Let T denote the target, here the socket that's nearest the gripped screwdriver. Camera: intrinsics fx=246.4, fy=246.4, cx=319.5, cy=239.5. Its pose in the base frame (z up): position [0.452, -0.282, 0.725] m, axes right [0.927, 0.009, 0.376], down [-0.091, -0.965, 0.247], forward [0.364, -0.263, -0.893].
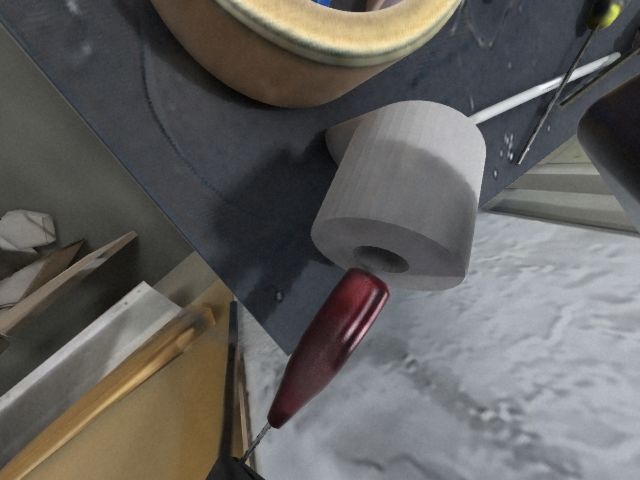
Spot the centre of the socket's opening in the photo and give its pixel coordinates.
[379, 260]
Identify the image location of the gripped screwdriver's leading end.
[374, 275]
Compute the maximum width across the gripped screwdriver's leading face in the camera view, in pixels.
43 px
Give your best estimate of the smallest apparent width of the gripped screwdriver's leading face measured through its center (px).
2 px
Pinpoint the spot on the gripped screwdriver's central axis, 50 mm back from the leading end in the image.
[287, 399]
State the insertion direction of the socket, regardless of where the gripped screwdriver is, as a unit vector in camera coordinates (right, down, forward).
[0.36, -0.85, 0.37]
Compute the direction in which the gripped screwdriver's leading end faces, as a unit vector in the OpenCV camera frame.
[0.58, -0.82, 0.03]
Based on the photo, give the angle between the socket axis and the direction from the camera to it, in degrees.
68 deg
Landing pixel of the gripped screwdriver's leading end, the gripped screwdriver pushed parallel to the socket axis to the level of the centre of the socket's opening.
[377, 262]
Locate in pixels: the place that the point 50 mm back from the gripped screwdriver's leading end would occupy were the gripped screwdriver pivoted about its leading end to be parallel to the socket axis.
[319, 450]
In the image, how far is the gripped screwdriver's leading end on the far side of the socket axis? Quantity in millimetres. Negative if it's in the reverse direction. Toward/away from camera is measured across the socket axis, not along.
+2.9
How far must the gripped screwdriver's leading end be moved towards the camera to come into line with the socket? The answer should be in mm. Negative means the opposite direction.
+2.9
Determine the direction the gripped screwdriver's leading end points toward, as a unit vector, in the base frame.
[0.62, 0.79, -0.01]
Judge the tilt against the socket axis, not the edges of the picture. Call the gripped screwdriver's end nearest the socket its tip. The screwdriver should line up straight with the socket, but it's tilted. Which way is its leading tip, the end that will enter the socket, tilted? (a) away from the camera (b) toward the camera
b
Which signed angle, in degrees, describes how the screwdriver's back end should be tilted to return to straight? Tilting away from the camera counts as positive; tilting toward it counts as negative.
-16°
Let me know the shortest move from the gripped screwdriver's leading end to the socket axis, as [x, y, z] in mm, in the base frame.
[-0.8, 1.8, 2.1]
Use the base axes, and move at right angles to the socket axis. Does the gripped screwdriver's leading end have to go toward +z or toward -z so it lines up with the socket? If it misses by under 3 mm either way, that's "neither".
neither
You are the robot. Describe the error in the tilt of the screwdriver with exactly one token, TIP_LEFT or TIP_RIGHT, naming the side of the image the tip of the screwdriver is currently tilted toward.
TIP_RIGHT
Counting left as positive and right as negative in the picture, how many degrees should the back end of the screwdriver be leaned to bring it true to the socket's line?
-17°
